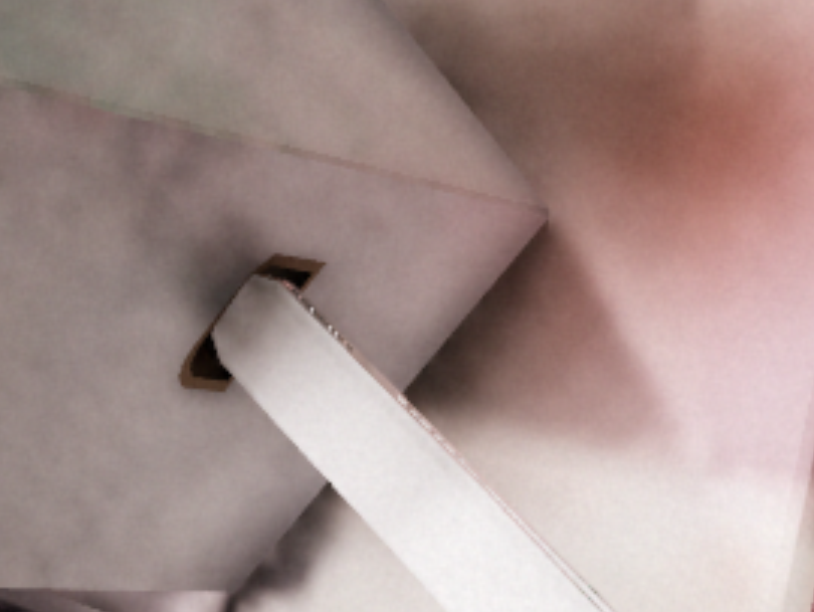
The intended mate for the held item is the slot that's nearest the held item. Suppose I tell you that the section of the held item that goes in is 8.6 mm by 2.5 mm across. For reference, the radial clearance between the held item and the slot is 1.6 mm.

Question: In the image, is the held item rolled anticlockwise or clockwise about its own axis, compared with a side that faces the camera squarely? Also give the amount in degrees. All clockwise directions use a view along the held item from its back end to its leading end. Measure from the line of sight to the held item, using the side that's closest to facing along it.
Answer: 24 degrees anticlockwise

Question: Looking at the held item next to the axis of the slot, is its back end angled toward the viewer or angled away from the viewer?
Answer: Away

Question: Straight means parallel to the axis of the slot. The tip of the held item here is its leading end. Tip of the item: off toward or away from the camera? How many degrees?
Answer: Toward, 5°

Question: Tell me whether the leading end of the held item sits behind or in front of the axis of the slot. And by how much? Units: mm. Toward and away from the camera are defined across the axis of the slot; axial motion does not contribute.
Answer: 4 mm in front

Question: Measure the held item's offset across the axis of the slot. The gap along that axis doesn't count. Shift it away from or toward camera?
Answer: Away

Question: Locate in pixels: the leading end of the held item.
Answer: [237, 304]

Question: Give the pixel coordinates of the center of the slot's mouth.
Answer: [244, 324]

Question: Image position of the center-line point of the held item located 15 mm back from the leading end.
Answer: [363, 437]

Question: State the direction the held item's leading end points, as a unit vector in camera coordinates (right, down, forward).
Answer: [-0.65, -0.69, 0.31]

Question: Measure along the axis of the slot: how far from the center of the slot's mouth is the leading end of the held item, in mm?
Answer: 1 mm

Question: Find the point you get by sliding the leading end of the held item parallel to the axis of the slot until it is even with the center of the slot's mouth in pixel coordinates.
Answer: [233, 299]

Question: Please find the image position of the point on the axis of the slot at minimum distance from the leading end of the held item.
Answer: [248, 329]

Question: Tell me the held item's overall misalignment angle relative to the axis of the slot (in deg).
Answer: 9
